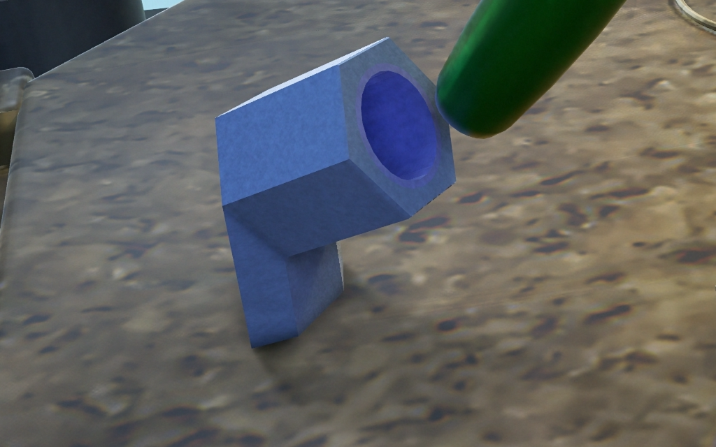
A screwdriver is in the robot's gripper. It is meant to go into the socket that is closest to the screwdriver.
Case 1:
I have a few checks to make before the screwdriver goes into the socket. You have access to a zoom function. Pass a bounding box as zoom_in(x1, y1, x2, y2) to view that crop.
zoom_in(250, 0, 580, 330)
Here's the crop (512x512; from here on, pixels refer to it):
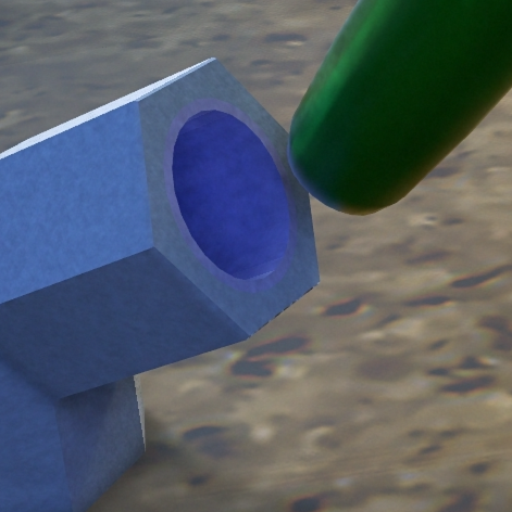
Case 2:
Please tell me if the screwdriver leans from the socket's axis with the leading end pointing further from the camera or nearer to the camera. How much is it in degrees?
further, 8°
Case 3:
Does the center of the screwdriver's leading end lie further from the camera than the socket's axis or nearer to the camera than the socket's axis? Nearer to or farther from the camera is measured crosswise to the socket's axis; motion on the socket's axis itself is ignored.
further
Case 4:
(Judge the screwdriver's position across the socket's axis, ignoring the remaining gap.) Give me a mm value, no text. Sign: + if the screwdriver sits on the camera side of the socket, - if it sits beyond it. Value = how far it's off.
-13
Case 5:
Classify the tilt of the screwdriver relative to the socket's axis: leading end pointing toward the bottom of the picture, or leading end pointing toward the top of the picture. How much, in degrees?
down, 26°
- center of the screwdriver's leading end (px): x=332, y=179
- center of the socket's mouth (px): x=232, y=194
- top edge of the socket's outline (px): x=201, y=110
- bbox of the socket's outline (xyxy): [171, 109, 289, 280]
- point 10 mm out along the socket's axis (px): x=289, y=173
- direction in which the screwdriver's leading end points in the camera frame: [-0.43, 0.59, 0.69]
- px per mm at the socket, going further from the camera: 4.4
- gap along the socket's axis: 7 mm
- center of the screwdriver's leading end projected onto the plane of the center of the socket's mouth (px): x=292, y=193
